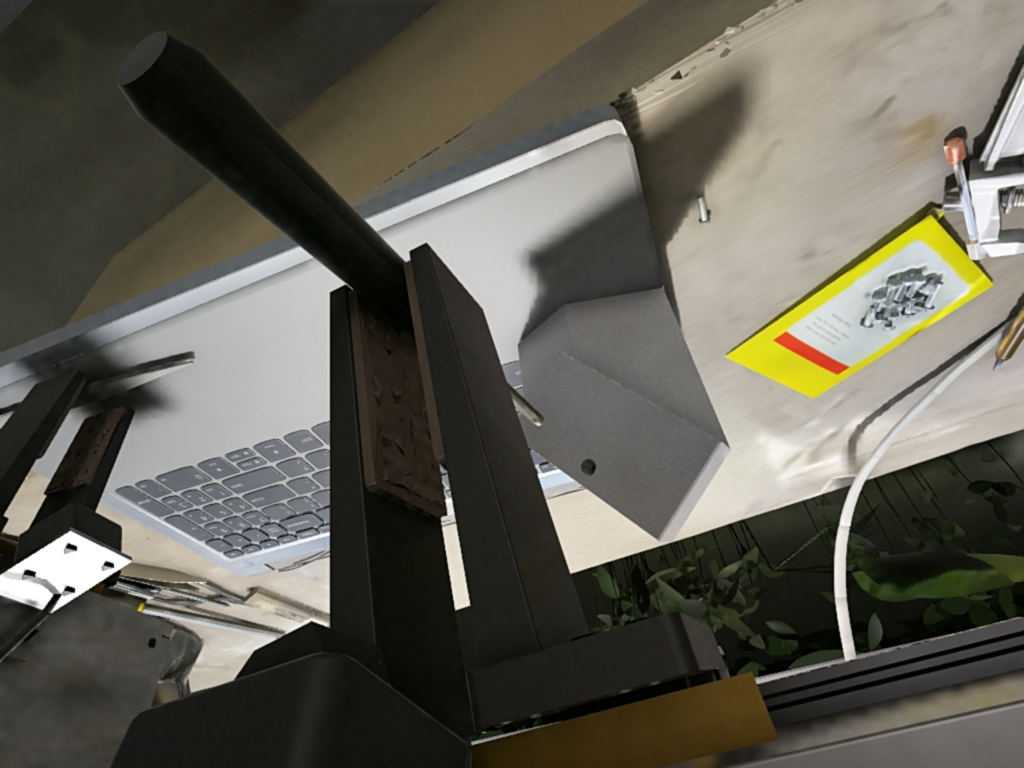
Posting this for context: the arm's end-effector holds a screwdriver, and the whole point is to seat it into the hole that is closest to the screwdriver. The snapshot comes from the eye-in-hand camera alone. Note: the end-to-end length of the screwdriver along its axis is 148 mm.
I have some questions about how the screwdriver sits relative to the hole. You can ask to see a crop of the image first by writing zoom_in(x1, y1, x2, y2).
zoom_in(500, 360, 640, 500)
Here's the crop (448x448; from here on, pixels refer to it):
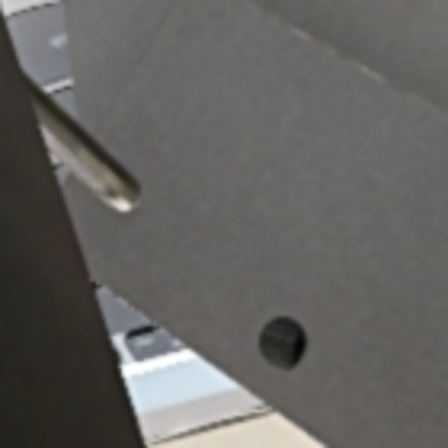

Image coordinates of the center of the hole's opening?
(283, 343)

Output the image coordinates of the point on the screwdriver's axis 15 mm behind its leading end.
(87, 158)

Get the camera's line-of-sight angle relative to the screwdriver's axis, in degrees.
28.0

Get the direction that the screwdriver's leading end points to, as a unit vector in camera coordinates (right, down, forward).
[0.39, 0.38, 0.84]

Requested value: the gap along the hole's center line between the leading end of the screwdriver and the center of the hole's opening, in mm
21.1

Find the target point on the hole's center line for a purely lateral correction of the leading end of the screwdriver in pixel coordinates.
(205, 318)

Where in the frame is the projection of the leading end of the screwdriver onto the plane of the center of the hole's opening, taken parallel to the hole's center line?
(218, 239)

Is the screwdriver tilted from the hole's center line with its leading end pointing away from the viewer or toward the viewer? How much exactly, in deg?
2.9° away

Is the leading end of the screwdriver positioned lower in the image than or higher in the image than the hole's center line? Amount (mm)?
8.7 mm higher

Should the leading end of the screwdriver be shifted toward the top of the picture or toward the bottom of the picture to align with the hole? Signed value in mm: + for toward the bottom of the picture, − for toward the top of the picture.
8.7

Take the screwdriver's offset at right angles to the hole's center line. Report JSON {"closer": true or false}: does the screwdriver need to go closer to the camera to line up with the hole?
{"closer": true}

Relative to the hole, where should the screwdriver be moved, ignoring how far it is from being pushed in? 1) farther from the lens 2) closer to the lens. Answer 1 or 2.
2

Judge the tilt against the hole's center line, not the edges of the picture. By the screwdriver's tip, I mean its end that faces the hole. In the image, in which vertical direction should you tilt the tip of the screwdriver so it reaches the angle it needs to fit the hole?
Up
